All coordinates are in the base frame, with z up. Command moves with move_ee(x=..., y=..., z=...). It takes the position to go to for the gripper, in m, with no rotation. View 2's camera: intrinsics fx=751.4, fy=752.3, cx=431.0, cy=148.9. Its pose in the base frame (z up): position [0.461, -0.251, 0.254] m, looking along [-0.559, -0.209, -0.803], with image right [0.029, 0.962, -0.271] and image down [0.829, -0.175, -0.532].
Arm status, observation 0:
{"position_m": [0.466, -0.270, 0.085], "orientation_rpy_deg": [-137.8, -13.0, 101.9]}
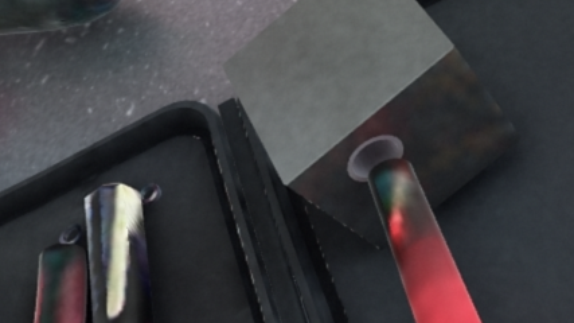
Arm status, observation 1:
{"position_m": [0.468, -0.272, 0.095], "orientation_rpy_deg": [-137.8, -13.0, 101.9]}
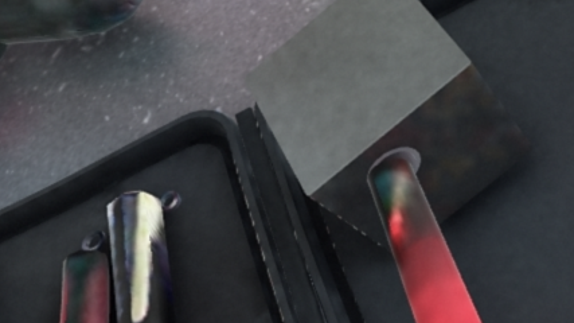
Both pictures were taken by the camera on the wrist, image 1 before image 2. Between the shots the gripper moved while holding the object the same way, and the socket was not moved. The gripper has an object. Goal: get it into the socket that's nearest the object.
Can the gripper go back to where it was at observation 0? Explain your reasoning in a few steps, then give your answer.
Now at [0.468, -0.272, 0.095]
Move by [-0.002, 0.002, -0.010]
x: 0.468 - 0.002 = 0.466
y: -0.272 + 0.002 = -0.270
z: 0.095 - 0.010 = 0.085
=> move_ee(x=0.466, y=-0.270, z=0.085)
